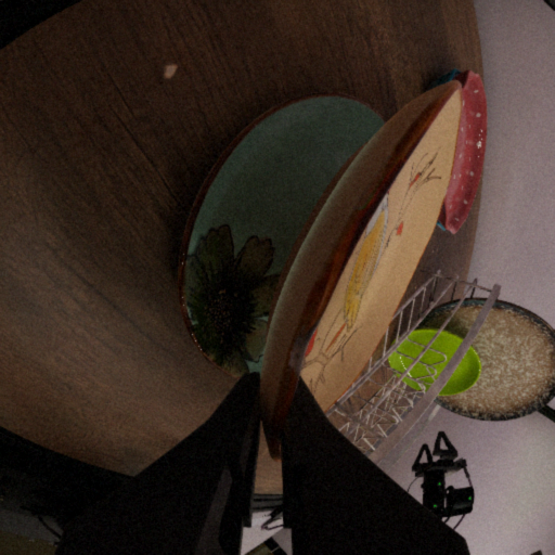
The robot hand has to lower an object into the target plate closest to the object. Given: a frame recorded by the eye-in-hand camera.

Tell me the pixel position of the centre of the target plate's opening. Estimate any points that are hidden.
[330, 255]

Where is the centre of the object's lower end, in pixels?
[351, 263]

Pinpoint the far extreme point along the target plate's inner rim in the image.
[384, 282]

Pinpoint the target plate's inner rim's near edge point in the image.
[204, 198]

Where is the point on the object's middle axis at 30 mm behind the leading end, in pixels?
[402, 289]

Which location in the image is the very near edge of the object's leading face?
[295, 235]

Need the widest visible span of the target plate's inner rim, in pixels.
289 px

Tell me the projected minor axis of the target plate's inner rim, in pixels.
194 px

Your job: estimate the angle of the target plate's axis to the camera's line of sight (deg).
54.0°

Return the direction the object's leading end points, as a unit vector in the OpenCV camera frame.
[-0.77, -0.45, 0.46]

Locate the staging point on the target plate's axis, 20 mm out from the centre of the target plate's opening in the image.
[353, 267]

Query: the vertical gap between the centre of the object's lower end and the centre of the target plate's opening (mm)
31.4 mm

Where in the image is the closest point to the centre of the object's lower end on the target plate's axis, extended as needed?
[368, 275]

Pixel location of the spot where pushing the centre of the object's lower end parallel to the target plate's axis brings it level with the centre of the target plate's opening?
[311, 243]

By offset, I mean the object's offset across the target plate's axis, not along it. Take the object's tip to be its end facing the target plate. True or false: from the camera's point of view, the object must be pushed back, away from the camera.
True

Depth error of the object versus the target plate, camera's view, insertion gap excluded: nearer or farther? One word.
nearer

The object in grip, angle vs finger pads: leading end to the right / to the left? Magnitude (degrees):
left, 51.6°

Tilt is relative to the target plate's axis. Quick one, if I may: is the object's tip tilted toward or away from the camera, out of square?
Toward

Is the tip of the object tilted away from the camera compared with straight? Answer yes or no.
no

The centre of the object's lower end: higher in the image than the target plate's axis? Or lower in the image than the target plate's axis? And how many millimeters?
higher, 1.5 mm

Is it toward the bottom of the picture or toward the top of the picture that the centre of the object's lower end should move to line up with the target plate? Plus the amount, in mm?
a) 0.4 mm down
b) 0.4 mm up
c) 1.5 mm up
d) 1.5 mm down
d

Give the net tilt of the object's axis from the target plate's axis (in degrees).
16.0°
